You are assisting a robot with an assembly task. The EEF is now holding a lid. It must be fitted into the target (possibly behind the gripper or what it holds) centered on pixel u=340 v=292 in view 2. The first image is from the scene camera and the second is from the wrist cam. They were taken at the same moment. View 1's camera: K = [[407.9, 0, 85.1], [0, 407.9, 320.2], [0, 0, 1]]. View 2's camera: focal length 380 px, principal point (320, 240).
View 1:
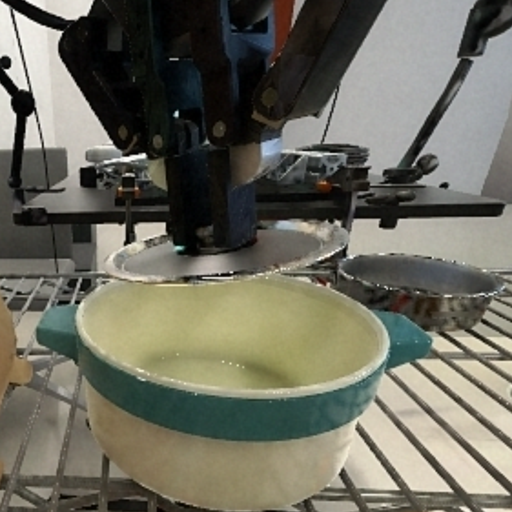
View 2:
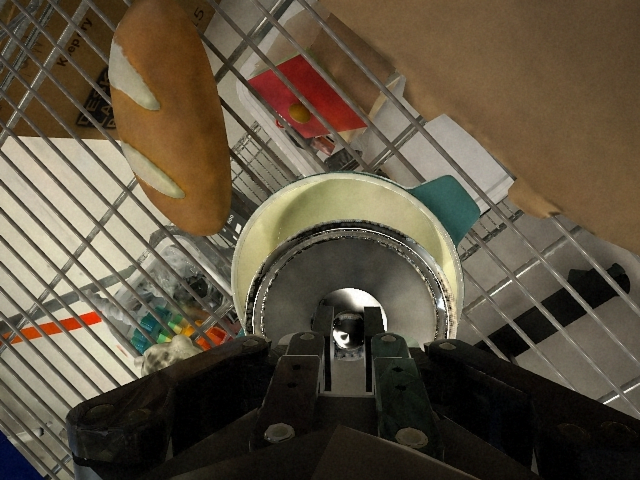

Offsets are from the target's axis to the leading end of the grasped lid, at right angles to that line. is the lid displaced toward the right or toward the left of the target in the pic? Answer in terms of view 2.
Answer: toward the right
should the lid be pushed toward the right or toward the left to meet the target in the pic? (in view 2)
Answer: toward the left
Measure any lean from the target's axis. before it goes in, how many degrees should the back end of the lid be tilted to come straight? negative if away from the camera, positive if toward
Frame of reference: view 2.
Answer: -6.1°
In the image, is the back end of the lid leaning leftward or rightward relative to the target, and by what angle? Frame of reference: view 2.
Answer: Rightward, 7.1°
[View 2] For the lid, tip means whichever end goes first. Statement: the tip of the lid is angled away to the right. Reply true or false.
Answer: false
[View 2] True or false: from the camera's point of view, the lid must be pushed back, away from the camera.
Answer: False
